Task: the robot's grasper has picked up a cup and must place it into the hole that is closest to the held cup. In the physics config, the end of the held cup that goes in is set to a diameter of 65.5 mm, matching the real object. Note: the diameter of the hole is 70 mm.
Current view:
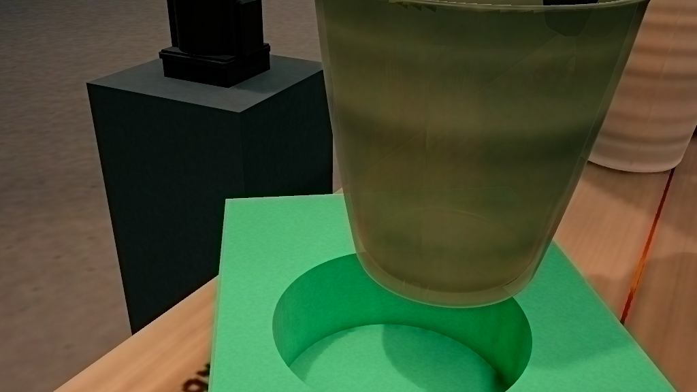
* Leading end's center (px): (444, 256)
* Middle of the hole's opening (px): (400, 318)
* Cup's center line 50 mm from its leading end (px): (461, 100)
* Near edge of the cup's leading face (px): (441, 310)
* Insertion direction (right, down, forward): [-0.02, 0.89, 0.46]
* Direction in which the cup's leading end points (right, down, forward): [-0.02, 0.89, 0.46]

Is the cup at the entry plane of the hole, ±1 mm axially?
No
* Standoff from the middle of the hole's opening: 4.7 mm
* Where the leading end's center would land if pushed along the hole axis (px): (442, 269)

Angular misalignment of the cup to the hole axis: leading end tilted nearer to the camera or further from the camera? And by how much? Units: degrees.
Further, 0.2°

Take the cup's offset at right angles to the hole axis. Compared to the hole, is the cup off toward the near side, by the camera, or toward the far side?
Toward the far side, 26.4 mm.
